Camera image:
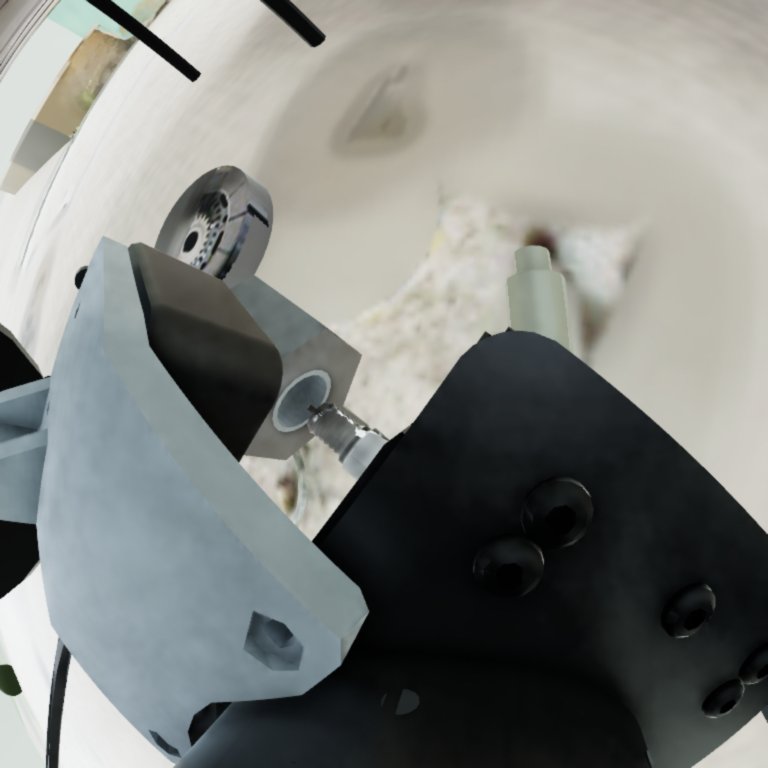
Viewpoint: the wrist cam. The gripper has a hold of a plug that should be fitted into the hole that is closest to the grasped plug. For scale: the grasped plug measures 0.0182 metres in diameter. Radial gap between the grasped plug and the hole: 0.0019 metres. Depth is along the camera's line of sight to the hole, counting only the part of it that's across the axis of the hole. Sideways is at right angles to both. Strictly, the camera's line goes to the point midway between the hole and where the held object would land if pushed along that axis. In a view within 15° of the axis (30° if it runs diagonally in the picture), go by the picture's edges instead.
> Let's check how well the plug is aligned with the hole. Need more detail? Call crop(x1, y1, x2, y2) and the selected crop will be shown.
crop(250, 300, 420, 470)
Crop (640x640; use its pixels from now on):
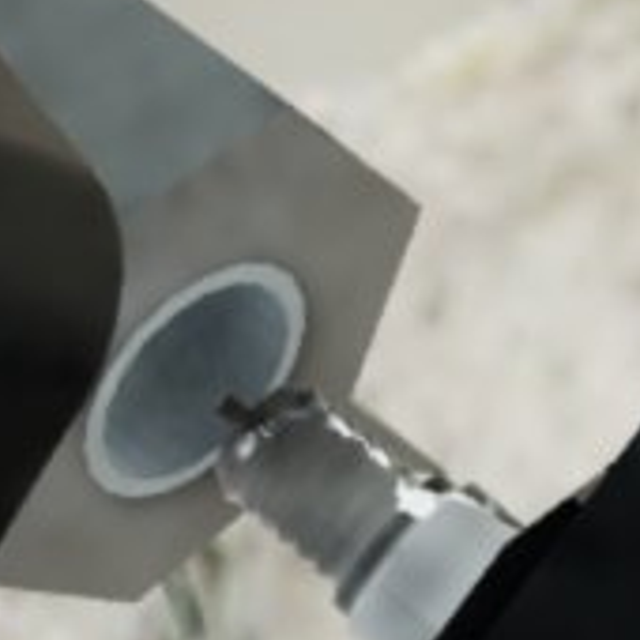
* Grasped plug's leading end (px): (219,400)
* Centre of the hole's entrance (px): (199,384)
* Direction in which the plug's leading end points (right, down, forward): [-0.78, -0.60, 0.18]
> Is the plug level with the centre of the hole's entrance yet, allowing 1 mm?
Yes
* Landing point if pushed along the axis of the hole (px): (218,399)
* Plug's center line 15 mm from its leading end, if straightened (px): (326,495)
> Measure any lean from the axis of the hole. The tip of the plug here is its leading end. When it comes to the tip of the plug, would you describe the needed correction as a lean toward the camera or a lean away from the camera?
Away
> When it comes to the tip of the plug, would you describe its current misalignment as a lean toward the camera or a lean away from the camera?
Toward
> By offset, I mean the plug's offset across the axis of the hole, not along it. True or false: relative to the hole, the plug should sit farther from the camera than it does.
False
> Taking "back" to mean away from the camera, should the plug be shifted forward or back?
forward
